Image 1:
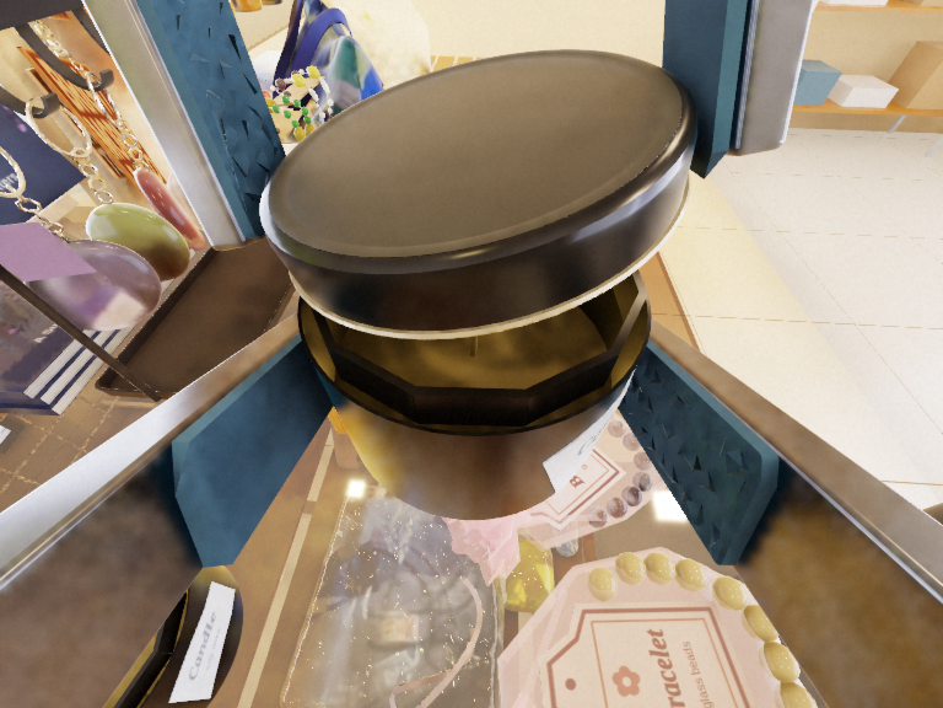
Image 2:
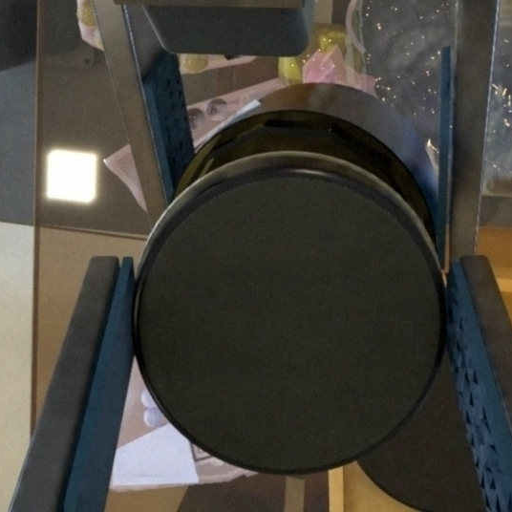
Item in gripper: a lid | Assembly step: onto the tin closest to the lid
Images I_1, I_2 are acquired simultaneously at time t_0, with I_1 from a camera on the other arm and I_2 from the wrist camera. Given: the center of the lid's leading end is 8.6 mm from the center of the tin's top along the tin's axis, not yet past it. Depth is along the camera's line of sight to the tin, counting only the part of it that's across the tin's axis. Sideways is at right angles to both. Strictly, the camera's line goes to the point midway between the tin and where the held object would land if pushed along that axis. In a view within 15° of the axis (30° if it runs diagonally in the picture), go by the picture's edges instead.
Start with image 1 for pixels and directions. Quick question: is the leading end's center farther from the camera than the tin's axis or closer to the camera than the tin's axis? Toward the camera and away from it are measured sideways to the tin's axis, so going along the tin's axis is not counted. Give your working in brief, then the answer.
Image 1: leading end at [472, 191], tin at [474, 261]
Image 2: leading end at [289, 303], tin at [293, 252]
Let g be the gap along the axis, d the offset away from image 1's camera, and s the offset to the right in image 1
s ≈ -0.6 mm
In image 1 it looks 11.8 mm out along the axis: 0.8 g + 0.6 d = 11.8
In image 2 it looks 10.1 mm out along the axis: 0.41 g + 0.83 d + 0.38 s = 10.1
Solving: g = 8.6 mm, d = 8.2 mm
Answer: farther

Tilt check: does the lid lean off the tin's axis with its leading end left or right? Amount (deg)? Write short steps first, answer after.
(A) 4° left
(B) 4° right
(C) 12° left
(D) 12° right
Leading end at [472, 191]
10 mm back along its center line: [459, 130]
If it were straight, that would be at [472, 128]
The difference has a component of 13.8 px left
At about 6.49 px/mm, that's 13.8 / 6.49 = 2.1 mm
Its tail end leans asin(2.1 / 10) = 12° that way, so its leading end points right
Answer: D

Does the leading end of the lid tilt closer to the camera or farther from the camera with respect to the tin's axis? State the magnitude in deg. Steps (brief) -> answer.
Leading end at [472, 191]
10 mm back along its center line: [459, 130]
If it were straight, that would be at [472, 128]
The difference has a component of 0.8 px closer to the camera
At about 2.55 px/mm, that's 0.8 / 2.55 = 0.3 mm
Its tail end leans asin(0.3 / 10) = 2° that way, so its leading end points farther from the camera
Answer: 2° farther
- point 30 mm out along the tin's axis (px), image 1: [478, 49]
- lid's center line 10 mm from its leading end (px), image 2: [290, 324]
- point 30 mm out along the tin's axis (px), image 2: [264, 311]
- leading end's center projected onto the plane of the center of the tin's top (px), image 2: [296, 287]
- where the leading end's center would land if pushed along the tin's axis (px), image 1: [471, 234]
